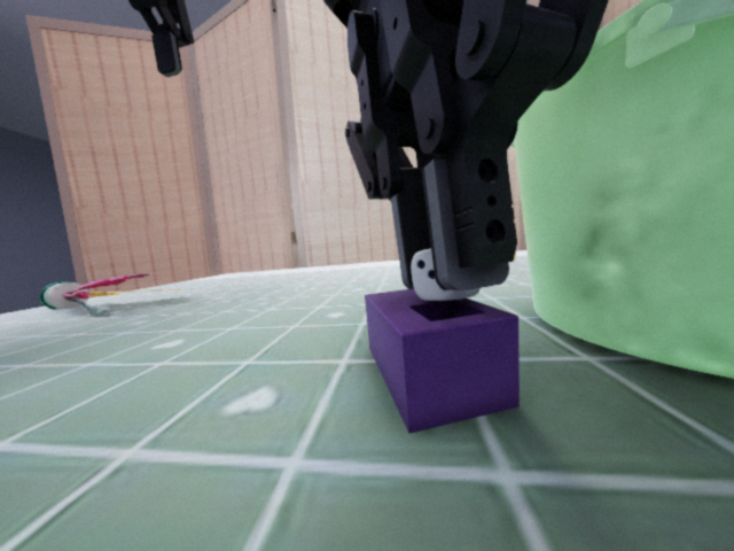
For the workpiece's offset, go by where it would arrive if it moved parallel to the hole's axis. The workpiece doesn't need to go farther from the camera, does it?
No, it doesn't.

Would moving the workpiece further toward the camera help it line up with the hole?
Yes

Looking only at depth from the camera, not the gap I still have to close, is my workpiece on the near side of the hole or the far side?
It's on the far side.

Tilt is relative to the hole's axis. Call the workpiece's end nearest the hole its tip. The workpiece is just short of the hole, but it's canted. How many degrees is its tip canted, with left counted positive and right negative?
-4°

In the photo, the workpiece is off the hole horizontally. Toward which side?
The right side

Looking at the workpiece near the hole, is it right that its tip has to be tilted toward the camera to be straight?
No

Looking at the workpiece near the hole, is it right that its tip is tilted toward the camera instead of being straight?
Yes

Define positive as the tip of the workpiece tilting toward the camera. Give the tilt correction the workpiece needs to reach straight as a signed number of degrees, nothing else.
-7
